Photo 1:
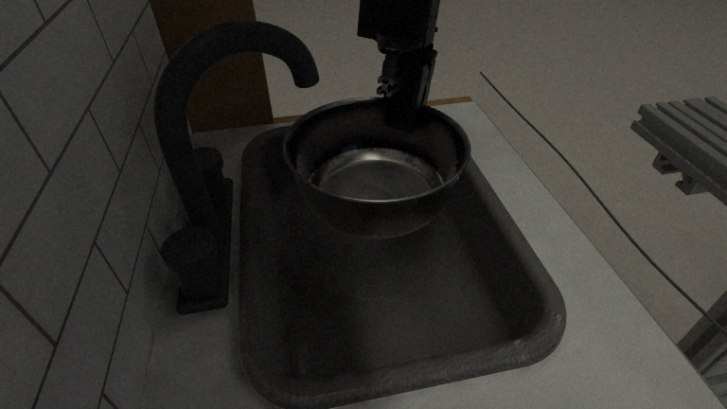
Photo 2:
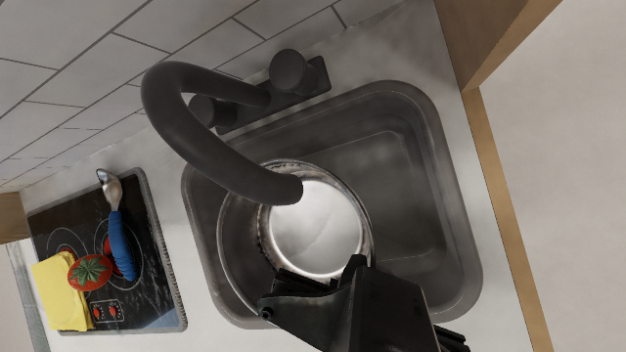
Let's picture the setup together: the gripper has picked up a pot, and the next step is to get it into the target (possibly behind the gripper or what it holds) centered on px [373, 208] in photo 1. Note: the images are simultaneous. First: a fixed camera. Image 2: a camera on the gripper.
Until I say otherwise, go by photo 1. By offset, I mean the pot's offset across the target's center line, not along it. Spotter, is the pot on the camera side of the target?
No

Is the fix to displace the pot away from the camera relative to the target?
No

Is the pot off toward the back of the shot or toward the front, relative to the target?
Toward the back

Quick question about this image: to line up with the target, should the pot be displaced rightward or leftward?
It should be displaced leftward.

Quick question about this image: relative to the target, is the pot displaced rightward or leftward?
It's displaced rightward.
